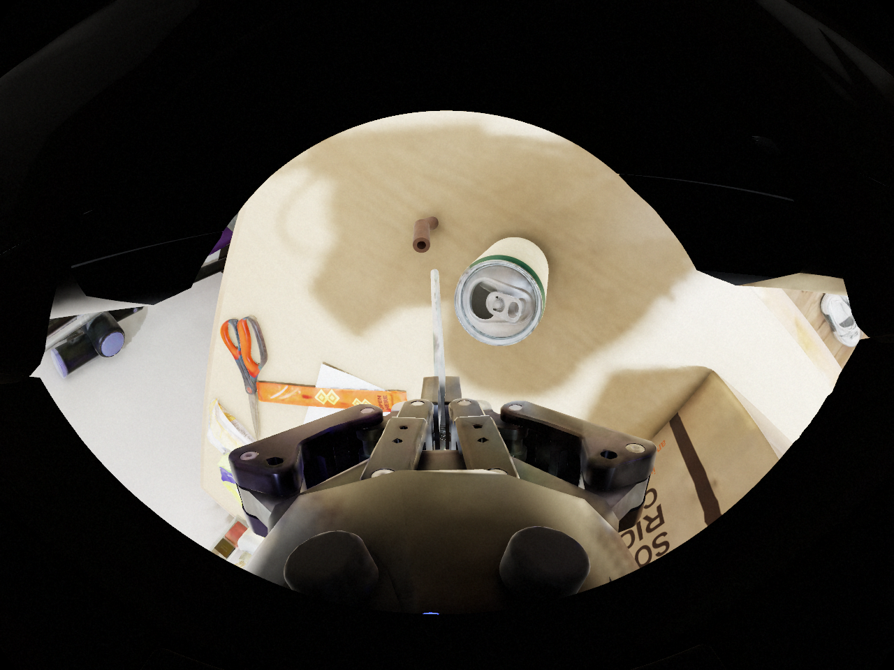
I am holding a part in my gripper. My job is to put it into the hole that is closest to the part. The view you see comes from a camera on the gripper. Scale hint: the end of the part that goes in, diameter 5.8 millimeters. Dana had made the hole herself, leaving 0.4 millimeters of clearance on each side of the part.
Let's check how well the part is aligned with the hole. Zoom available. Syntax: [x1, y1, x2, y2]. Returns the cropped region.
[400, 220, 500, 320]
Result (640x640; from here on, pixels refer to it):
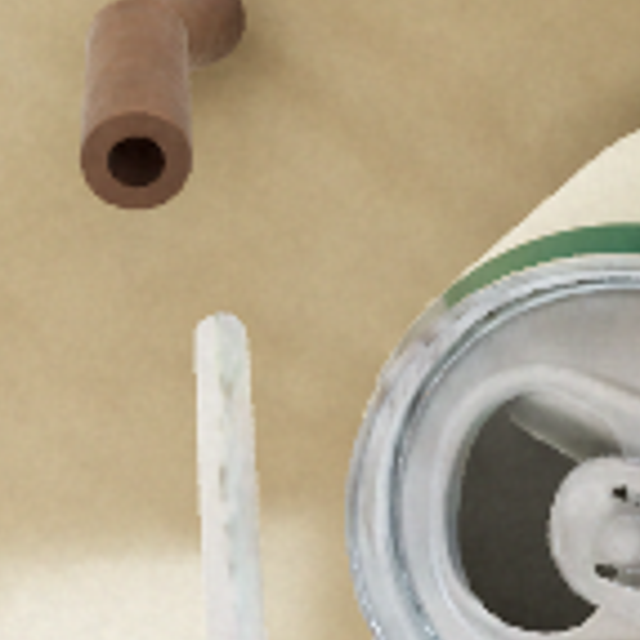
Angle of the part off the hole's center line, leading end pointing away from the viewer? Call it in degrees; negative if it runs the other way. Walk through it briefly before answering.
Leading end at (220, 335)
50 mm back along its center line: (232, 596)
If it were straight, that would be at (236, 594)
The difference has a component of 2.1 px away from the viewer
At about 8.3 px/mm, that's 2.1 / 8.3 = 0.3 mm
Its rear end leans asin(0.3 / 50) = 0° that way
So: 0
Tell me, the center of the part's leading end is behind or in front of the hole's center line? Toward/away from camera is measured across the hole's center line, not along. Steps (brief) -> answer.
Leading end at (220, 335), hole at (136, 161)
Gap along the axis ≈ 13.6 mm
Pushed straight in, it lands at (217, 278)
Its miss has a component of 119.5 px away from the viewer
Scale that way ≈ 7.54 px/mm
Offset = 119.5 / 7.54 = 15.8 mm
So: behind
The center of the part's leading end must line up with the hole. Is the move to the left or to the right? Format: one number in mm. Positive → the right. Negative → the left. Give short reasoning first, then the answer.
Leading end at (220, 335), hole at (136, 161)
Gap along the axis ≈ 13.6 mm
Pushed straight in, it lands at (217, 278)
Its miss has a component of 77.6 px to the right
Scale that way ≈ 8.61 px/mm
Offset = 77.6 / 8.61 = 9.0 mm
So: -9.0
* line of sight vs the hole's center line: 26 degrees
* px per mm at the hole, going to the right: 8.7
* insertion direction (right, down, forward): [-0.06, -0.64, 0.77]
